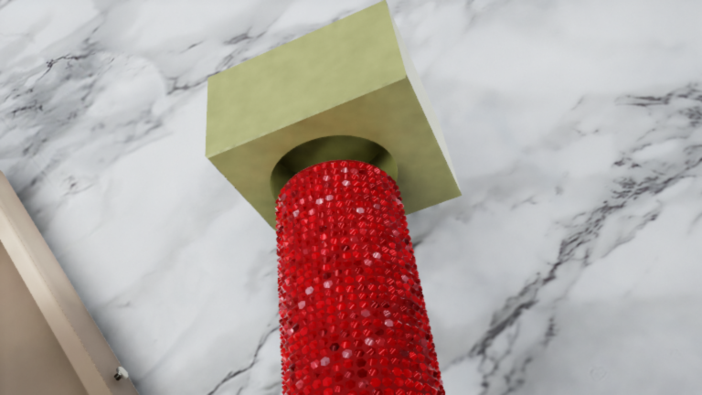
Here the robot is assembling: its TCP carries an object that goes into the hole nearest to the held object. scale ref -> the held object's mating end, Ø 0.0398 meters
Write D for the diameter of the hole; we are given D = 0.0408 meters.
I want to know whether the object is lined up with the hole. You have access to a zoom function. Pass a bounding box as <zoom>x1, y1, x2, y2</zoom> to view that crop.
<zoom>130, 15, 510, 395</zoom>
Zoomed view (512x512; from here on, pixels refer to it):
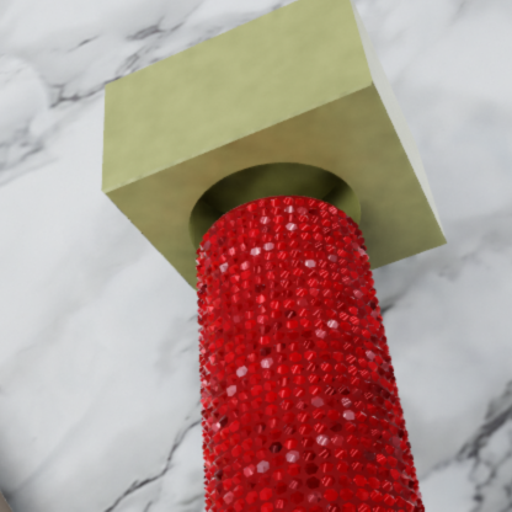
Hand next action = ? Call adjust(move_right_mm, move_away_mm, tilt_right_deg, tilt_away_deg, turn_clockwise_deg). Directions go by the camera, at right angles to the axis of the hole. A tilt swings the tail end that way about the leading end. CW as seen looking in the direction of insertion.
adjust(-0.2, -2.2, 1, 1, 0)
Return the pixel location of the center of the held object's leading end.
[279, 247]
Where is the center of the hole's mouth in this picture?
[275, 224]
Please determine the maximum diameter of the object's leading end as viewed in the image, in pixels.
161 px
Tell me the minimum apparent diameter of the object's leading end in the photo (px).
104 px
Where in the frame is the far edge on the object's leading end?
[286, 296]
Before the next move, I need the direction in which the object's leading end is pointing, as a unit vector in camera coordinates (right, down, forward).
[-0.11, -0.76, 0.64]
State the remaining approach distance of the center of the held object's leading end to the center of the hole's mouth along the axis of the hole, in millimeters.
5.4 mm
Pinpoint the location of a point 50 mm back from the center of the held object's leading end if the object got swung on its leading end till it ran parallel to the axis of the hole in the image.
[307, 442]
